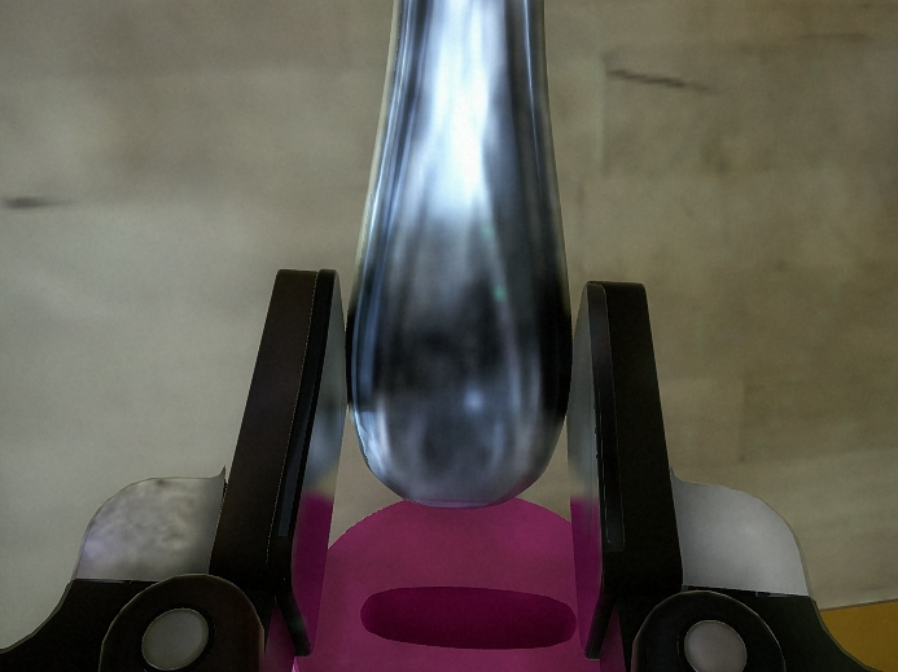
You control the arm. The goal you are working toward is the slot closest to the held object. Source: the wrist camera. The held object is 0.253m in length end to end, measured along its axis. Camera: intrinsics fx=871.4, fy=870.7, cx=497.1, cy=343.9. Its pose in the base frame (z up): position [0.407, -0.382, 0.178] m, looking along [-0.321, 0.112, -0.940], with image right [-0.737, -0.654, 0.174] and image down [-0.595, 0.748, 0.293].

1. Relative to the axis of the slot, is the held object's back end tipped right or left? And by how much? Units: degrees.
Left, 1°
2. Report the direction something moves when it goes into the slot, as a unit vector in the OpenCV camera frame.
[-0.06, 0.79, 0.61]
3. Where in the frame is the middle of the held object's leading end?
[453, 505]
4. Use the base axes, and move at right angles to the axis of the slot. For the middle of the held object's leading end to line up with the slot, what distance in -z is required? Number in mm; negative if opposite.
-2
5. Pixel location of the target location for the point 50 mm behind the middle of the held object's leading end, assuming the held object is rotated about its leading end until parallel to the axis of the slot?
[470, 171]
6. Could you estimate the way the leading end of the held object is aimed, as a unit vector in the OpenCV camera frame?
[-0.05, 0.88, 0.48]
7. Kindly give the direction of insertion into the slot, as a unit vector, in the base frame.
[-0.62, 0.70, -0.35]
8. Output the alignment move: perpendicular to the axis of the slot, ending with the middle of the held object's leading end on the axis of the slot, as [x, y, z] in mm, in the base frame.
[-2.7, -1.2, 2.3]
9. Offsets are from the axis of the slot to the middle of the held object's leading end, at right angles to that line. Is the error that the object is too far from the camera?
Yes
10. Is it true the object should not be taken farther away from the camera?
Yes
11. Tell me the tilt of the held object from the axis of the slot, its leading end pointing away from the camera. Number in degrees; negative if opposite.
-9
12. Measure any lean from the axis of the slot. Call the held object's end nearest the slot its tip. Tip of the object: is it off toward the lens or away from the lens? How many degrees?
Toward the lens, 9°
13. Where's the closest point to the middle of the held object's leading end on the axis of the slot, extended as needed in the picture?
[476, 517]
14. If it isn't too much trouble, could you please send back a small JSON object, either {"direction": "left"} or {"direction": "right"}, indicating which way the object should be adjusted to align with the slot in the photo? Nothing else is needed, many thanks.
{"direction": "right"}
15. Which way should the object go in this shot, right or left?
It should go right.
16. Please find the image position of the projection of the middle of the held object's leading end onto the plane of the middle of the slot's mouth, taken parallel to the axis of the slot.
[448, 604]
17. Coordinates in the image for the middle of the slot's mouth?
[469, 617]
